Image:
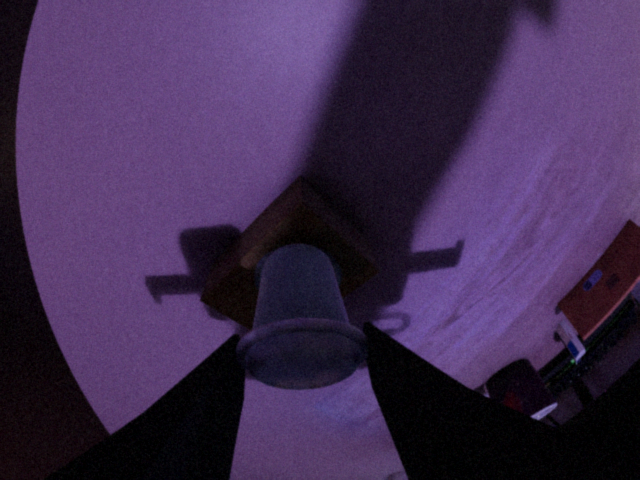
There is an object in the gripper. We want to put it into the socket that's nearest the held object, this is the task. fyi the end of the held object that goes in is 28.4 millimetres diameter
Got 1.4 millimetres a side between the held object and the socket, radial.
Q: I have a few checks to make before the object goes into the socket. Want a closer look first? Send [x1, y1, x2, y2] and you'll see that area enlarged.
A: [150, 140, 410, 400]
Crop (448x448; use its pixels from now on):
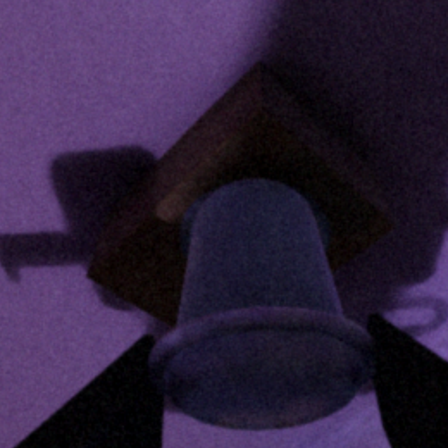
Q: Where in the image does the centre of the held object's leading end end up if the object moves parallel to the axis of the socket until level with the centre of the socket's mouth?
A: (254, 202)
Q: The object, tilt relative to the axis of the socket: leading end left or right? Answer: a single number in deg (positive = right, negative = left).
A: -1
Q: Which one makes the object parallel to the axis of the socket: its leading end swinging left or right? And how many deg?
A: 1 deg right
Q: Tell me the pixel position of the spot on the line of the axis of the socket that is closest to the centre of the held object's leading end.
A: (255, 257)
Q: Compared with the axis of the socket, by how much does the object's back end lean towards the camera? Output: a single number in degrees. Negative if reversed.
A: -7
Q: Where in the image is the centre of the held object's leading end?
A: (254, 218)
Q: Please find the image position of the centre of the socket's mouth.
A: (255, 241)
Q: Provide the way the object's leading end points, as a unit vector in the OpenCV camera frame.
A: [-0.09, -0.65, 0.76]
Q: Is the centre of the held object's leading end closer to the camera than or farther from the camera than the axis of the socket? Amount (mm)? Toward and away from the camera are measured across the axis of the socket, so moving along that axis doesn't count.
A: 11.6 mm closer
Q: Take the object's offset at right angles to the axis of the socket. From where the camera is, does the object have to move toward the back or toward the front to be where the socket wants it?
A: back
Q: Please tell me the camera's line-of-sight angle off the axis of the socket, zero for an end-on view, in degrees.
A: 42
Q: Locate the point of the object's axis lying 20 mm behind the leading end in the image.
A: (258, 295)
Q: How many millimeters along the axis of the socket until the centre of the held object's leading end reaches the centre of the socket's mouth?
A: 5.7 mm
